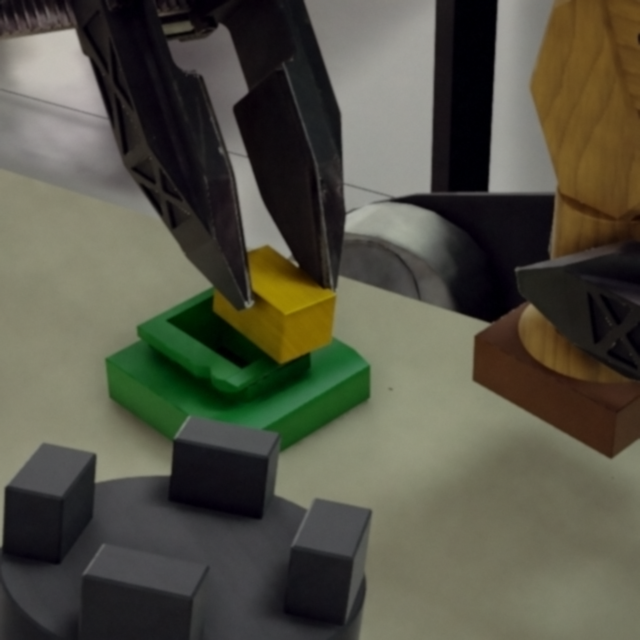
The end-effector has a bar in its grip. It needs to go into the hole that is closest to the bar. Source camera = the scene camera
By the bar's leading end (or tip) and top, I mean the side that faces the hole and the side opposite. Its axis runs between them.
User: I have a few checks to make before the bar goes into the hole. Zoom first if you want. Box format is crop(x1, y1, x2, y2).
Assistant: crop(100, 200, 440, 540)
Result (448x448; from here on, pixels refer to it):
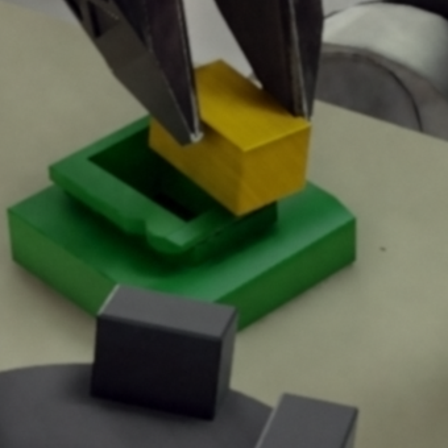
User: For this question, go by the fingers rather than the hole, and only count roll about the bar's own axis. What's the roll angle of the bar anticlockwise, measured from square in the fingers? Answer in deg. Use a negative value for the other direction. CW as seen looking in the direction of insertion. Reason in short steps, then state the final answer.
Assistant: Across its leading end, its midline runs from (190, 182) to (260, 154)
Square in the fingers, that would run from (186, 178) to (264, 158)
So it's rolled about 9° anticlockwise
=> 9
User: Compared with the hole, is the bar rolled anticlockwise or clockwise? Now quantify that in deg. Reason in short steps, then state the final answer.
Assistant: Across its leading end, its midline runs from (190, 182) to (260, 154)
Matched to the hole, that would run from (192, 184) to (258, 153)
So it's rolled about 4° clockwise
=> 4° clockwise
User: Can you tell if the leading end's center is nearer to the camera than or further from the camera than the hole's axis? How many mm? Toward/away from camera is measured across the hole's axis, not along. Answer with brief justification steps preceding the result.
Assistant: Leading end at (226, 168), hole at (172, 170)
Gap along the axis ≈ 1.7 mm
Pushed straight in, it lands at (226, 176)
Its miss has a component of 8.7 px nearer to the camera
Scale that way ≈ 3.24 px/mm
Offset = 8.7 / 3.24 = 2.7 mm
=> 2.7 mm nearer
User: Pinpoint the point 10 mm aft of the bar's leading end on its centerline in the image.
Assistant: (230, 121)
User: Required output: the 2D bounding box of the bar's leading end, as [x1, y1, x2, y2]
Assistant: [146, 120, 307, 219]
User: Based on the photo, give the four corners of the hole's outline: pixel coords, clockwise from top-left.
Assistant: (84, 158), (158, 120), (260, 181), (186, 223)
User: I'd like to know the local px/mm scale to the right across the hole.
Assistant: 5.6
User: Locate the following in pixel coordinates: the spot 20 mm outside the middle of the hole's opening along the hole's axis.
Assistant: (166, 76)
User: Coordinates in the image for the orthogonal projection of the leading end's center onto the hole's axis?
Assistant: (171, 162)
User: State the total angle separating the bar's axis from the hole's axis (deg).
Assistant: 6
